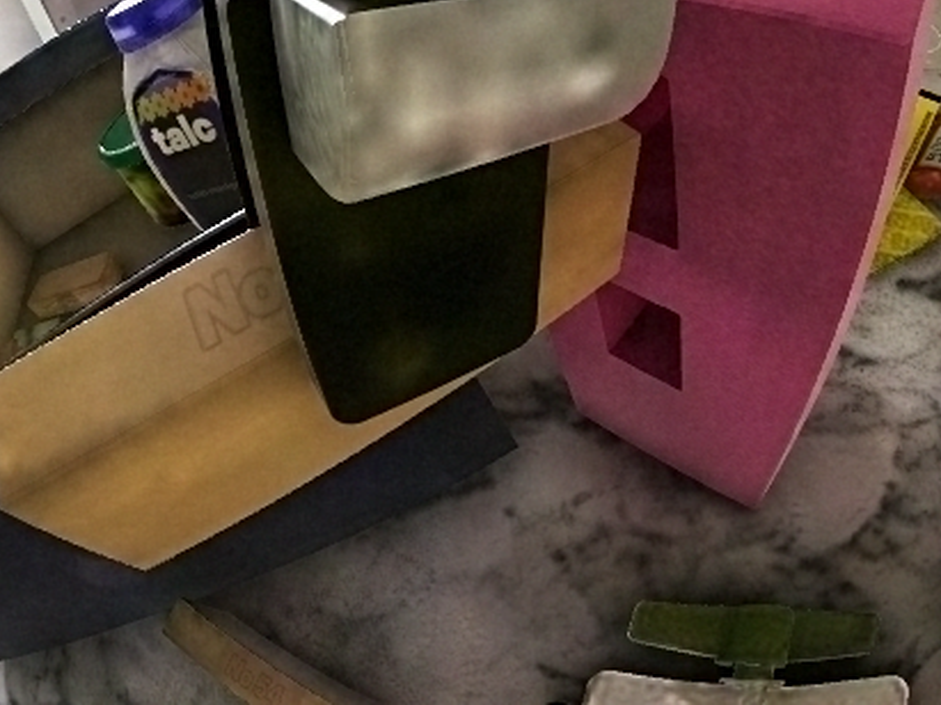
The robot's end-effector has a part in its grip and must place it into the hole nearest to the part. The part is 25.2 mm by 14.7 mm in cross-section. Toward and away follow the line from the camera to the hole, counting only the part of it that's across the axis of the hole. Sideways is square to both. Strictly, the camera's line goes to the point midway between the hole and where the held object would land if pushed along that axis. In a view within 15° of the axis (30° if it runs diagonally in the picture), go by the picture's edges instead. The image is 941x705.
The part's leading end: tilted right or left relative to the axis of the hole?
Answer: Right
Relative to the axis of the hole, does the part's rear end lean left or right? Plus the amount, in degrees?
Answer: 12° left
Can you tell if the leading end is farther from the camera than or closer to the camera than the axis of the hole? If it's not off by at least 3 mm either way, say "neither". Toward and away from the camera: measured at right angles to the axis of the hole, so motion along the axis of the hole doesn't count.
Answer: neither
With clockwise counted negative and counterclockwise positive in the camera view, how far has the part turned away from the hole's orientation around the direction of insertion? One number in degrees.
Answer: -10°
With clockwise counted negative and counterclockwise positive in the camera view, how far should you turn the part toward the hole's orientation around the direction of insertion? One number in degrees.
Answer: +10°
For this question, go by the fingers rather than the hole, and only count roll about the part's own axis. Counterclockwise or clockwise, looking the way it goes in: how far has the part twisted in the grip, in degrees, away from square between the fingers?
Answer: clockwise, 9 degrees
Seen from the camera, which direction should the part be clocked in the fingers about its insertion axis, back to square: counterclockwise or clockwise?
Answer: counterclockwise
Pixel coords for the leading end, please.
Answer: [590, 180]
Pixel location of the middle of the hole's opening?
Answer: [614, 155]
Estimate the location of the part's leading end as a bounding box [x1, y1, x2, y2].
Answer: [552, 75, 644, 272]
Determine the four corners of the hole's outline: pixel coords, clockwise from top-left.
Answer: [540, 47], [668, 77], [678, 251], [576, 208]
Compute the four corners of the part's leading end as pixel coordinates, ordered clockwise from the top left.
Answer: [555, 75], [644, 133], [620, 272], [552, 214]
